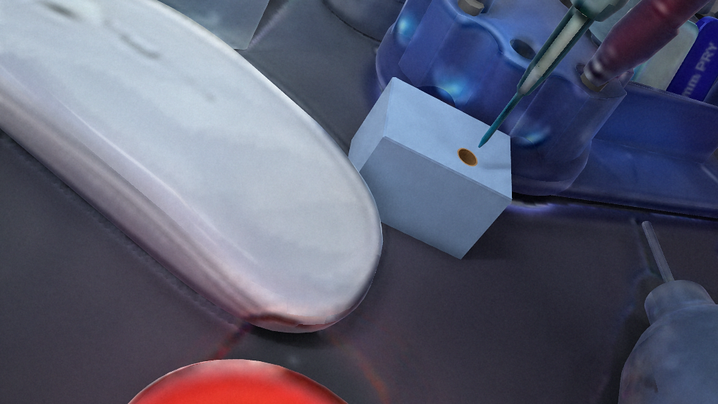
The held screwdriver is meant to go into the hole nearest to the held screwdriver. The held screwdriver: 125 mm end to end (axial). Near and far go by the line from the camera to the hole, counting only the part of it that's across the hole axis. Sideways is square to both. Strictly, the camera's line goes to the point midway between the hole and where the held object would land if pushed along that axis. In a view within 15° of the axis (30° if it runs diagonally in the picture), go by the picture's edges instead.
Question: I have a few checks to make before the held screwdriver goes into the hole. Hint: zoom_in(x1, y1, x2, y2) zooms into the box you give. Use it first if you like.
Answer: zoom_in(390, 50, 540, 200)
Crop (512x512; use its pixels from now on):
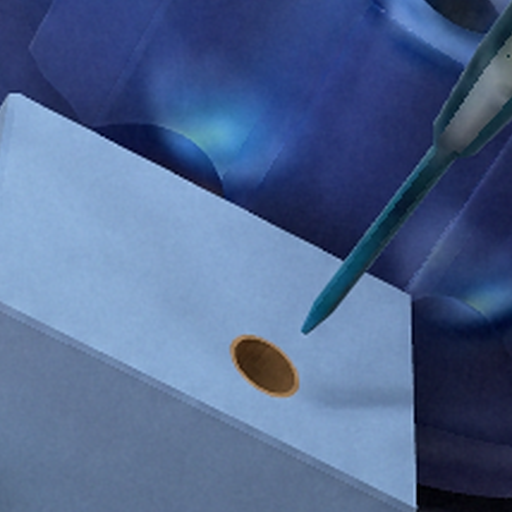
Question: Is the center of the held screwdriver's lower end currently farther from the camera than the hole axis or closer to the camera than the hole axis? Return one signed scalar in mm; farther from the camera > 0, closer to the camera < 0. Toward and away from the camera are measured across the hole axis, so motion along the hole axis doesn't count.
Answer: -3.6
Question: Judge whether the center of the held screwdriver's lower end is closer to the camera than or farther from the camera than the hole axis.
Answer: Closer
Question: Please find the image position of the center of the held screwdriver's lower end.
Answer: (304, 331)
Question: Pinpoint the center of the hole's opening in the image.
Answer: (265, 366)
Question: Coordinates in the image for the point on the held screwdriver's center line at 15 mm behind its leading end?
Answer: (422, 177)
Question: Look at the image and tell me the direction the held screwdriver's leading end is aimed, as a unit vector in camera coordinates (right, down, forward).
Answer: [-0.46, 0.66, 0.59]
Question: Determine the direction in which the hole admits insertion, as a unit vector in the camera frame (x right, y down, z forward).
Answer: [-0.46, 0.65, 0.61]
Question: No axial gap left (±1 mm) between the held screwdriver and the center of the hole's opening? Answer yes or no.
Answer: No
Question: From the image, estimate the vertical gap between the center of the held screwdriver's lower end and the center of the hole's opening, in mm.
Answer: 6.4
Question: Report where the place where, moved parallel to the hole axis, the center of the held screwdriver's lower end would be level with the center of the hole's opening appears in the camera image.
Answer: (256, 392)
